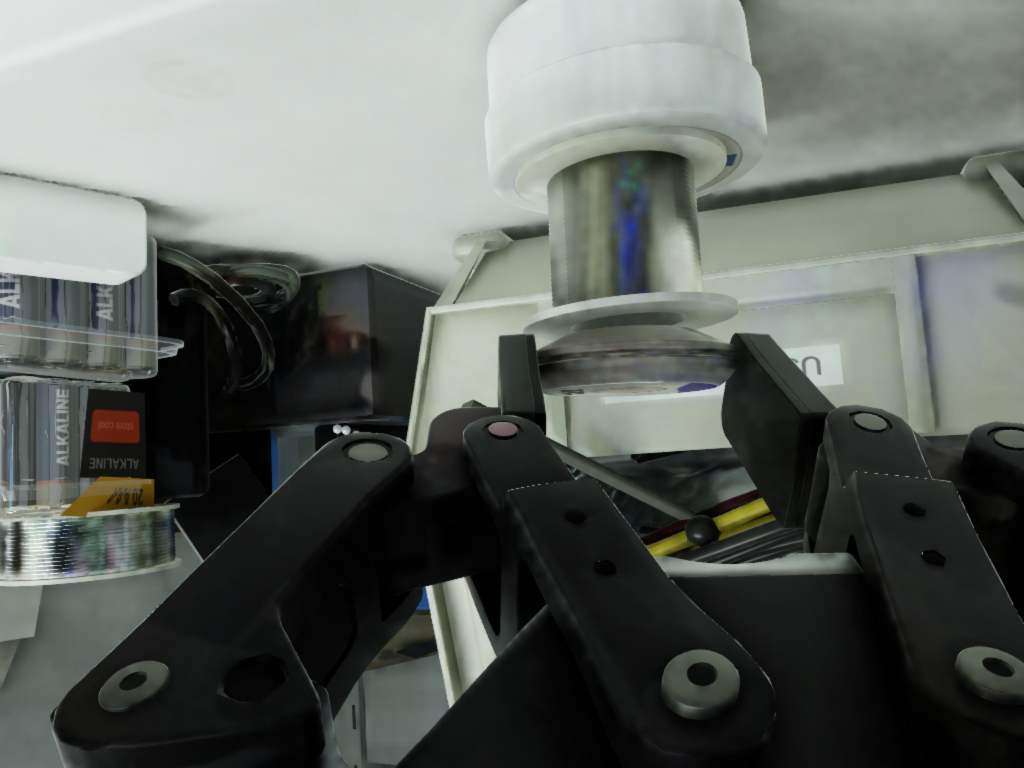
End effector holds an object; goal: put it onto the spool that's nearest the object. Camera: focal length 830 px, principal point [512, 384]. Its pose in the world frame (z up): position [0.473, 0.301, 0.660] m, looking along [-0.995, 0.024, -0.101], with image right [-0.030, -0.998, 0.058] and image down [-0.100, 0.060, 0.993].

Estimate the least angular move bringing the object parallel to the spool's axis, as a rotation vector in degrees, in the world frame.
[2, 1, 0]

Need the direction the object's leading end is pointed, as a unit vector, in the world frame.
[0.01, -0.03, -1.00]

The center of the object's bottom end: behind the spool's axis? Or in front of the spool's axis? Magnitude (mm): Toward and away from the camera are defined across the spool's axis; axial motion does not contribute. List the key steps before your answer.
Leading end at [628, 335], spool at [627, 324]
Gap along the axis ≈ 1.7 mm
Pushed straight on, it lands at [628, 327]
Its miss has a component of 2.4 px away from the viewer
Scale that way ≈ 0.79 px/mm
Offset = 2.4 / 0.79 = 3.0 mm
Answer: behind, 3.0 mm

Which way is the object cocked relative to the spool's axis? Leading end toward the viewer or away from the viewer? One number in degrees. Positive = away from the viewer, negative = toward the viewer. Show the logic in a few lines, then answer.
If it were straight, the object would be seen about 81° from end-on
It's seen about 82° from end-on
Its back end leans 82 - 81 = 1° away from the viewer, so its leading end points toward the viewer
Answer: -1

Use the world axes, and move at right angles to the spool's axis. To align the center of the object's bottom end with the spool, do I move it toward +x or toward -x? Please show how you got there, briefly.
Move to the right ≈ -0.1 mm, along [0.12, -0.99, 0.00]
Move away from the viewer ≈ -3.0 mm, along [-0.99, -0.12, 0.00]
x: -0.1 × 0.12 + -3.0 × -0.99 = 3.0 mm
Answer: +x
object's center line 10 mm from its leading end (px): [630, 383]
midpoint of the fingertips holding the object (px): [630, 377]
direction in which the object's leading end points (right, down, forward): [-0.03, -1.00, 0.09]
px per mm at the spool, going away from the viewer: 0.8
